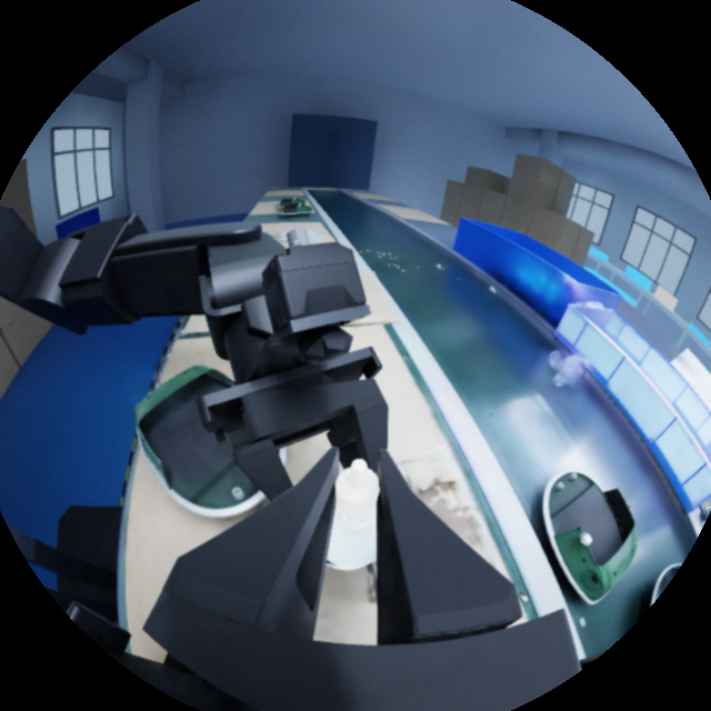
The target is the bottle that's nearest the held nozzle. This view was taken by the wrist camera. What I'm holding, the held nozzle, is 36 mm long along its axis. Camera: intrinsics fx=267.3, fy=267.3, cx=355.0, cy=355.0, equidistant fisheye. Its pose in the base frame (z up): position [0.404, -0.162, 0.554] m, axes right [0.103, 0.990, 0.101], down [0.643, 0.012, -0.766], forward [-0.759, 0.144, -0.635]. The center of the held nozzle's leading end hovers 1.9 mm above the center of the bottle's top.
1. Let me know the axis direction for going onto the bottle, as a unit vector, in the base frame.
[0.00, 0.00, -1.00]

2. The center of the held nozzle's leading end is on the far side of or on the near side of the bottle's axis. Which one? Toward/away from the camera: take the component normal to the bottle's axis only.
Far side

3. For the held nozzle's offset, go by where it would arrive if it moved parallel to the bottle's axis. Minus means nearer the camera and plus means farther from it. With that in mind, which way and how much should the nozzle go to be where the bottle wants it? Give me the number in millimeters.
-2.4 mm

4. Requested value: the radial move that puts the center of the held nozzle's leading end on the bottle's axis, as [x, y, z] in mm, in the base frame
[3.2, 1.2, 0.0]

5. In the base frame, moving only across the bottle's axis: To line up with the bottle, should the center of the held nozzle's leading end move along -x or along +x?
+x

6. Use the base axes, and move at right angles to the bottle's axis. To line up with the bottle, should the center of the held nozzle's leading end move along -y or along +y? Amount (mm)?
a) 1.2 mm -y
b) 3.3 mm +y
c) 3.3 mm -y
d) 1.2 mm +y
d

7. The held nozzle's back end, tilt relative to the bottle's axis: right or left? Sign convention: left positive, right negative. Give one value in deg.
6

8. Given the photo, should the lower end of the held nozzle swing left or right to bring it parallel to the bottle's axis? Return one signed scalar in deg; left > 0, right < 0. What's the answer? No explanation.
6

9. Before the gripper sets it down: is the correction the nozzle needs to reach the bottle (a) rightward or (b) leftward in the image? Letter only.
a
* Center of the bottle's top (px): [359, 508]
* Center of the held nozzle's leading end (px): [356, 500]
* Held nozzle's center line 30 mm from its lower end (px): [356, 470]
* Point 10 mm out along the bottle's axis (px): [362, 501]
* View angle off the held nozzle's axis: 19 degrees
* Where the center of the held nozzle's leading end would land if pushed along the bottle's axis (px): [356, 501]
